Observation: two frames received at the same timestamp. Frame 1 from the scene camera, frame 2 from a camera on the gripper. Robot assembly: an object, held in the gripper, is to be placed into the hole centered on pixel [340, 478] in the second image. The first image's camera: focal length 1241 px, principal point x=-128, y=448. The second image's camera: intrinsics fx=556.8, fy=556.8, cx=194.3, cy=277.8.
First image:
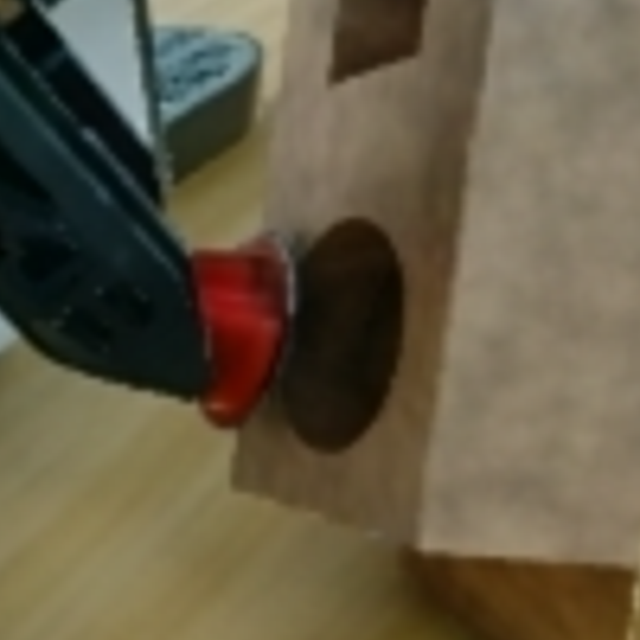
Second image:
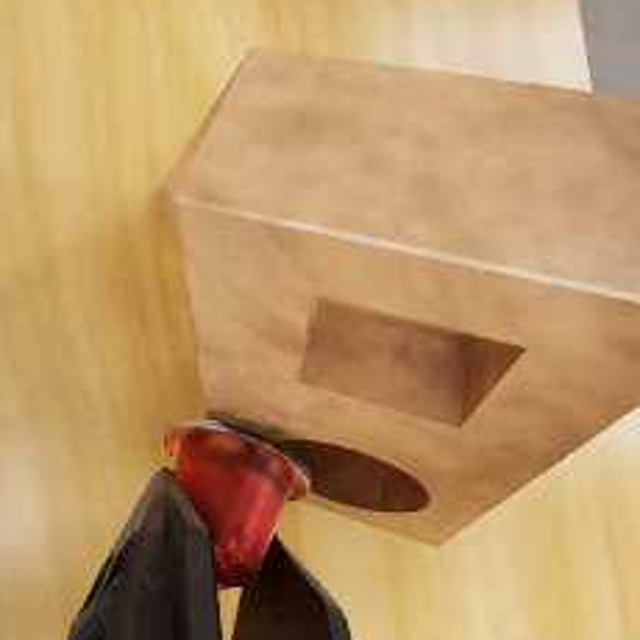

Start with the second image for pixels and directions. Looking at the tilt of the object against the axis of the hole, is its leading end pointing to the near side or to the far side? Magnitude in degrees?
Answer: Far side, 5.6°

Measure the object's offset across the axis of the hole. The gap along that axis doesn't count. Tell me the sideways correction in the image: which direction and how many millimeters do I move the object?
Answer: Right, 25 mm
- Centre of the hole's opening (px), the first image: x=335, y=336
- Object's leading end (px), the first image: x=248, y=332
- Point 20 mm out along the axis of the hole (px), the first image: x=221, y=324
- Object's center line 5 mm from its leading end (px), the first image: x=223, y=327
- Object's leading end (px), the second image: x=235, y=459
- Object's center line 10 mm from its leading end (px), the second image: x=223, y=499
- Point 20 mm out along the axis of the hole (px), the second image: x=321, y=568
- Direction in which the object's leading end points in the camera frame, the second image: [0.33, -0.72, 0.61]
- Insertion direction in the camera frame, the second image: [0.34, -0.77, 0.54]
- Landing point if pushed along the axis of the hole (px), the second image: x=240, y=445
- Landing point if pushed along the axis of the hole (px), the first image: x=267, y=334

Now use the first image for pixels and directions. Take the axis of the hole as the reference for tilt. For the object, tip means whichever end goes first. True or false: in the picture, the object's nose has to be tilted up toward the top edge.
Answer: True

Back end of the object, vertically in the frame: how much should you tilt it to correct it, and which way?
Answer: 5.6°, down
